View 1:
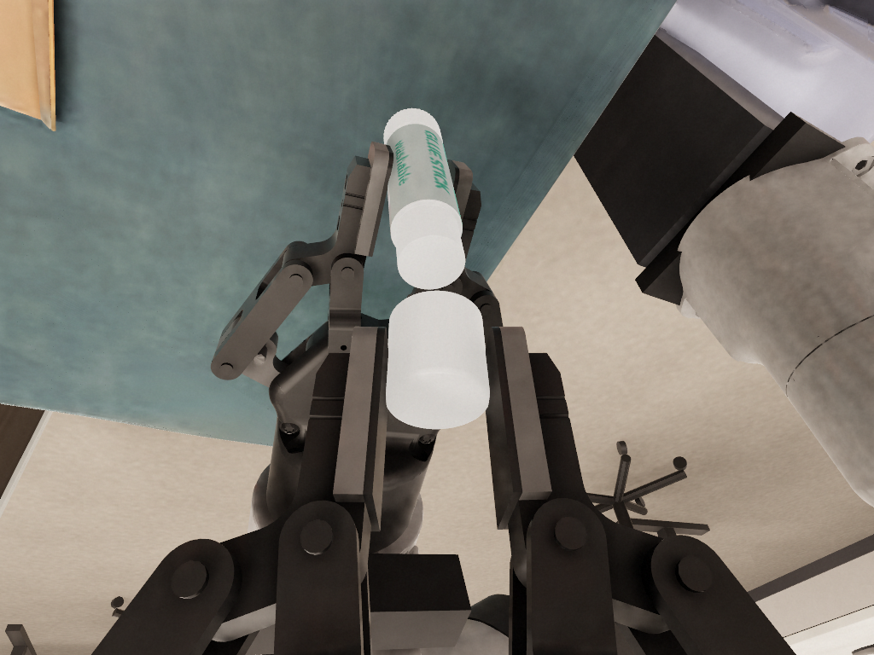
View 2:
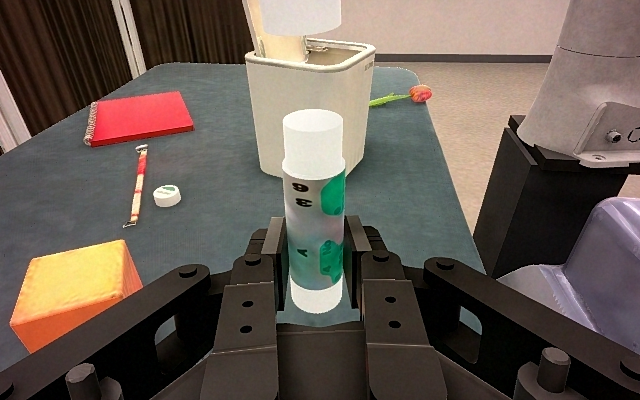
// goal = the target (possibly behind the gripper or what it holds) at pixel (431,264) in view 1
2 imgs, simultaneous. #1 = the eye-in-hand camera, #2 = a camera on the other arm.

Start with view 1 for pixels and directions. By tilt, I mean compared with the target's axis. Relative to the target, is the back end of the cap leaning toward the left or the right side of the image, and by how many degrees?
Toward the left side, 5 degrees
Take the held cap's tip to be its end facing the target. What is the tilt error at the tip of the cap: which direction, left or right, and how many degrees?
Right, 5°
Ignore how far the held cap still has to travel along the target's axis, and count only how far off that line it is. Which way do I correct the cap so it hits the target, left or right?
right
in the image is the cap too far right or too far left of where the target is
too far left
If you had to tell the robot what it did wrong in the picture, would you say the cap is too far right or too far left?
I'd say it's too far left.
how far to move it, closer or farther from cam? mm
farther, 3.9 mm
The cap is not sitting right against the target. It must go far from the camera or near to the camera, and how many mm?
Far from the camera, by 3.9 mm.
